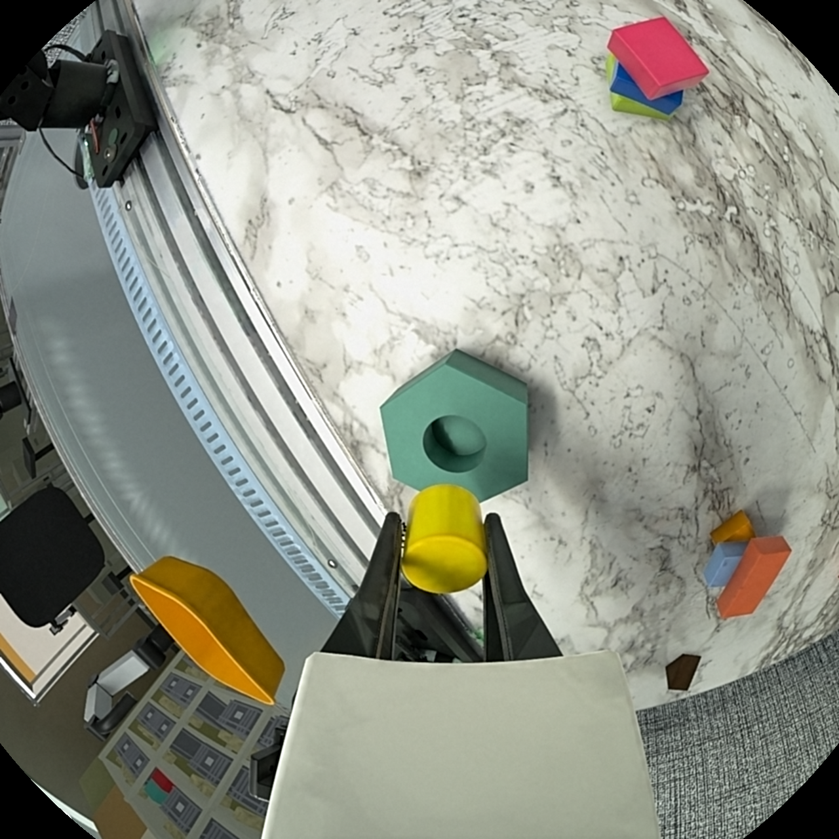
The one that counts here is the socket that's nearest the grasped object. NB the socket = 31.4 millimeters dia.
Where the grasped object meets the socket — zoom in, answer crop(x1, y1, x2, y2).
crop(300, 330, 560, 590)
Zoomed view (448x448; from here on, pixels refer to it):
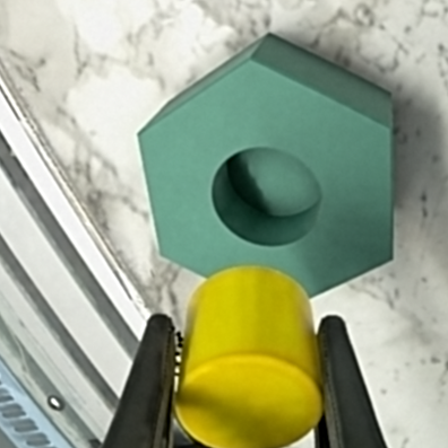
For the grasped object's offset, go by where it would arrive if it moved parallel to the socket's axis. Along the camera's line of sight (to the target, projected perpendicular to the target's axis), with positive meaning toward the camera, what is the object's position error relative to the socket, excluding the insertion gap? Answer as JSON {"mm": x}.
{"mm": -10.3}
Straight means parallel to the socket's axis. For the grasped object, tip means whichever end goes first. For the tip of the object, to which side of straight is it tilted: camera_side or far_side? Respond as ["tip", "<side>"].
["tip", "far_side"]
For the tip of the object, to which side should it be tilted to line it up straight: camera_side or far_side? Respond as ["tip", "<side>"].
["tip", "camera_side"]
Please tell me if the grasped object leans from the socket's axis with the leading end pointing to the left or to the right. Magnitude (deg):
Left, 12°
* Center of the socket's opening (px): (265, 198)
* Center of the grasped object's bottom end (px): (249, 315)
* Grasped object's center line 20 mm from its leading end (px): (249, 373)
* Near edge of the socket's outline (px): (282, 150)
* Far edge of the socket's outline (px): (250, 243)
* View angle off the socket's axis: 30°
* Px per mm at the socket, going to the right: 3.6
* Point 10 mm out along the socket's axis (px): (259, 216)
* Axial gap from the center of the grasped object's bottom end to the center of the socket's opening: 37.5 mm
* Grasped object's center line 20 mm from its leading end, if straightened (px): (229, 372)
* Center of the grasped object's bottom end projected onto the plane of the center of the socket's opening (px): (276, 235)
